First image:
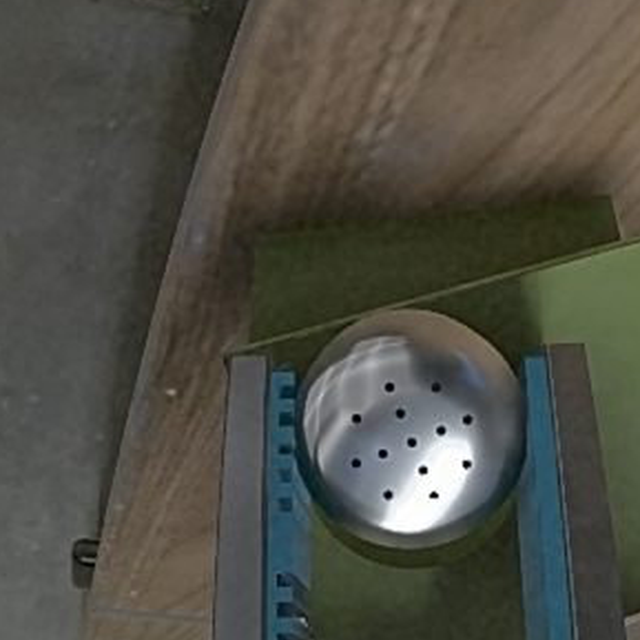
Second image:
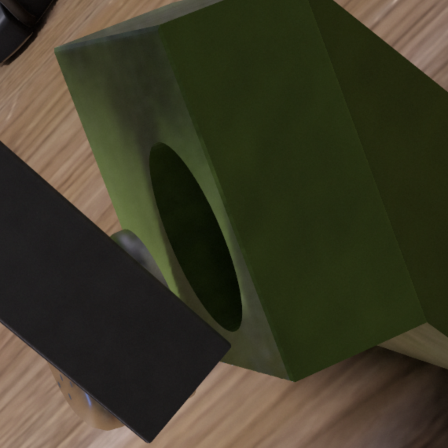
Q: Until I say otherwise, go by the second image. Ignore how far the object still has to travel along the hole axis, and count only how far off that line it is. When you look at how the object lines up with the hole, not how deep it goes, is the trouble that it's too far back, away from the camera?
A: Yes
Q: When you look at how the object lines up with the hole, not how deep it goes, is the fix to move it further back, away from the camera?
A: No
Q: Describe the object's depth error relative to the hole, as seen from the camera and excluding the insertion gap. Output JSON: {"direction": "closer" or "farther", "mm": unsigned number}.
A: {"direction": "farther", "mm": 3.3}
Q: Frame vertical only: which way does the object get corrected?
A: Toward the top
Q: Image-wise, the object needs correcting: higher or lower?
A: Higher
